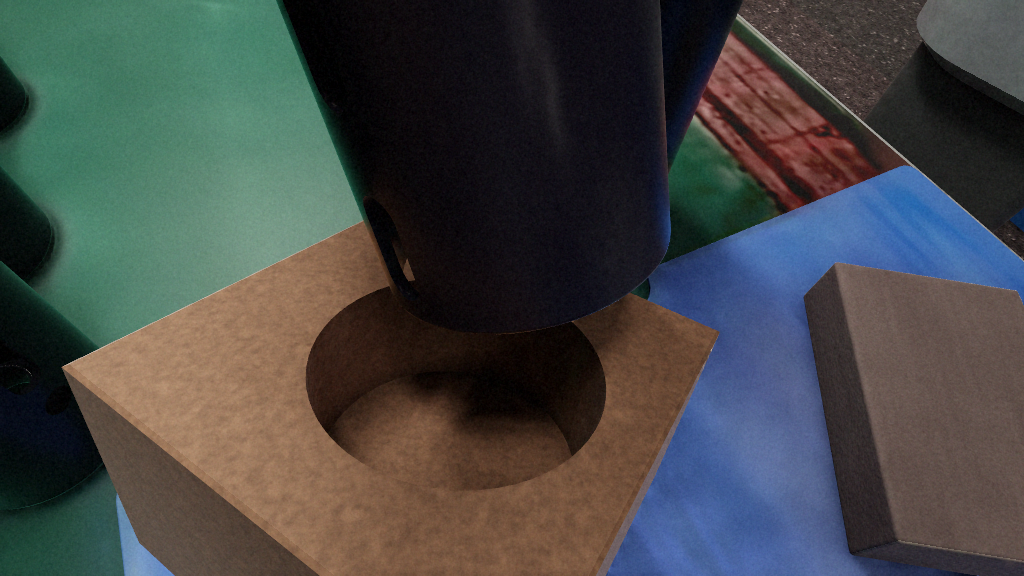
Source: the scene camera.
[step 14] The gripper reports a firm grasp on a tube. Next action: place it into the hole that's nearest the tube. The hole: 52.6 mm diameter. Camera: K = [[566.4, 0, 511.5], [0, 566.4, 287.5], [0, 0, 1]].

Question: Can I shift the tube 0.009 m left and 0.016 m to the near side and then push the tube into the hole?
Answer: Not yet. Swing the tube's back end 19 degrees right, pivoting on its leading end. Then make that move, and push it straight in.
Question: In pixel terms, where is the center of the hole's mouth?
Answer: [461, 362]
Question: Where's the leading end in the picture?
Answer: [526, 245]
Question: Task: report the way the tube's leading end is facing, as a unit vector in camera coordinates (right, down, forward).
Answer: [0.20, 0.80, 0.56]
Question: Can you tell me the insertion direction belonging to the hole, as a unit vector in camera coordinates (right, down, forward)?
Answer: [-0.13, 0.81, 0.57]
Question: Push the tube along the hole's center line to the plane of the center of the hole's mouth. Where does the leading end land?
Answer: [514, 314]
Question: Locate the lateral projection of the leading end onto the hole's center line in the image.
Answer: [469, 288]
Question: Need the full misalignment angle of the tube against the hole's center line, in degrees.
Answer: 19 degrees
